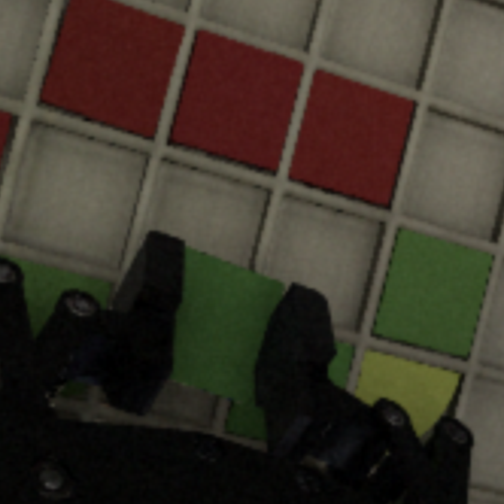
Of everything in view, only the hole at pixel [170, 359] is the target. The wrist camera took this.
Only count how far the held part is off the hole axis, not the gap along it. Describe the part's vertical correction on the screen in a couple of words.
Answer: Move it down

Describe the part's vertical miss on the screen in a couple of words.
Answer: Too far up

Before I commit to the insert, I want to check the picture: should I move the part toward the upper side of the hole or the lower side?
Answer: Move it toward the lower side in the picture.

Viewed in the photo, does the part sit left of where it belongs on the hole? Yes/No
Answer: No

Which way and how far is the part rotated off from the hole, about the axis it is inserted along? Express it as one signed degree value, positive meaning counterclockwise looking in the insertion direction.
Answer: -5.4°
